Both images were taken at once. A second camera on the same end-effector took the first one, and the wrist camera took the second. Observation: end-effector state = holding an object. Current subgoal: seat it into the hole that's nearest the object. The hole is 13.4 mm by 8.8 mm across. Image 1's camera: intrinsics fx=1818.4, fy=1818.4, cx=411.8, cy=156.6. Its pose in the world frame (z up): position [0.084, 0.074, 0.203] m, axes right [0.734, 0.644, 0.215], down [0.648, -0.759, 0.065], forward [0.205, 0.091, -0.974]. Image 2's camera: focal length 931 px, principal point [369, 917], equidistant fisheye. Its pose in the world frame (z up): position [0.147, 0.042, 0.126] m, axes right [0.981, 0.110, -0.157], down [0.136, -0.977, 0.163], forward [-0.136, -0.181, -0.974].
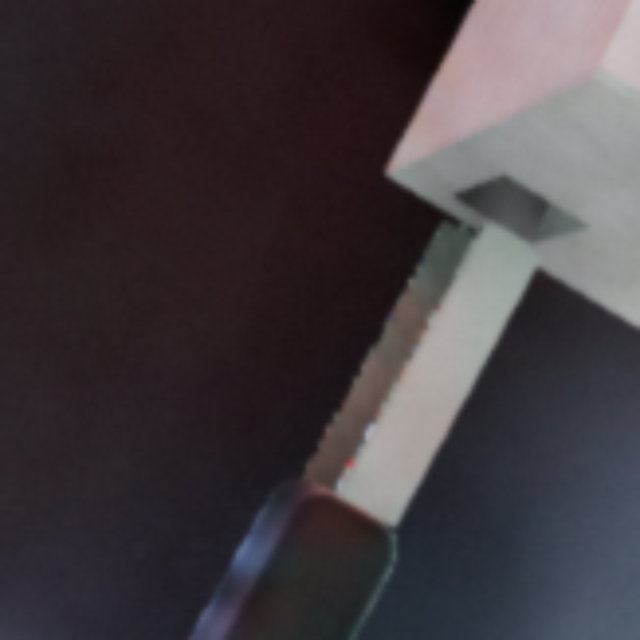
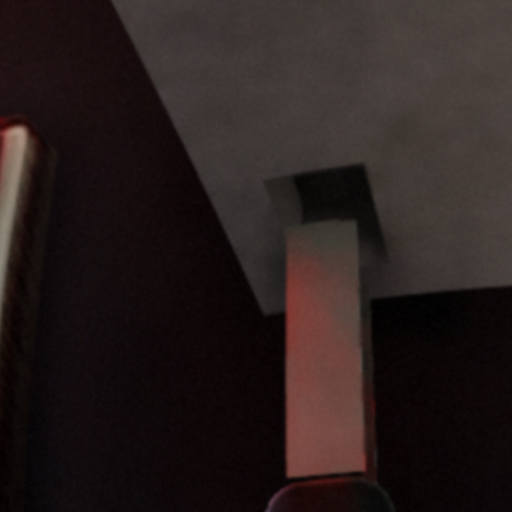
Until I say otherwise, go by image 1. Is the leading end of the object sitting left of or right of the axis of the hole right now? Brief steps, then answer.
Leading end at [493, 233], hole at [518, 210]
Gap along the axis ≈ 2.3 mm
Pushed straight in, it lands at [505, 211]
Its miss has a component of 11.4 px left
Scale that way ≈ 11.37 px/mm
Offset = 11.4 / 11.37 = 1.0 mm
=> left
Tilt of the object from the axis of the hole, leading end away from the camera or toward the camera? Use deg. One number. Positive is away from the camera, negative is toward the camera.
-6
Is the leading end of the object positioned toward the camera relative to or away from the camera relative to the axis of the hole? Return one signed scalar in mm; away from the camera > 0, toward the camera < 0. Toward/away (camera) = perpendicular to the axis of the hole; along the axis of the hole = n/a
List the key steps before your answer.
Image 1: leading end at [493, 233], hole at [518, 210]
Image 2: leading end at [330, 254], hole at [329, 222]
Let g be the gap along the axis, d the offset away from image 1's camera, and s the offset to the right in image 1
s ≈ -1.0 mm
In image 1 it looks 2.8 mm out along the axis: 0.96 g + 0.29 d = 2.8
In image 2 it looks 0.1 mm across the axis (right is positive): 0.48 d + 0.88 s = 0.1
Solving: g = 2.3 mm, d = 2.0 mm
=> 2.0
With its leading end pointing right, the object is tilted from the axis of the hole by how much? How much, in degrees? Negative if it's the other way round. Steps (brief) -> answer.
Leading end at [493, 233]
30 mm back along its center line: [327, 537]
If it were straight, that would be at [338, 542]
The difference has a component of 12.5 px left
At about 11.87 px/mm, that's 12.5 / 11.87 = 1.1 mm
Its rear end leans asin(1.1 / 30) = 2° that way, so its leading end points right
=> 2
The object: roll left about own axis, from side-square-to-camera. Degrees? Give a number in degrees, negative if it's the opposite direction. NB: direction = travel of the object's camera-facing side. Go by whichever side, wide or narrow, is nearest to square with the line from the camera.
-19
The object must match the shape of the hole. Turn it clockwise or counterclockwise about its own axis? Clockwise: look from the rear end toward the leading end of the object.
counterclockwise
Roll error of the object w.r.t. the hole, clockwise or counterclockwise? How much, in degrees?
clockwise, 4°
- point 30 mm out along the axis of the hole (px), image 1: [363, 520]
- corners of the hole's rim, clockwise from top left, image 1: [450, 195], [504, 174], [590, 227], [530, 244]
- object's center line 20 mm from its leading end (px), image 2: [333, 432]
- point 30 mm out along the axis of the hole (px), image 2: [328, 482]
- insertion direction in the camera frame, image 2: [-0.02, -1.00, 0.09]
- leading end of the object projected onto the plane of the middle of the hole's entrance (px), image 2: [330, 238]
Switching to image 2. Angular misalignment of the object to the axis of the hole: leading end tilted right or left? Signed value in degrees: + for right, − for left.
-1
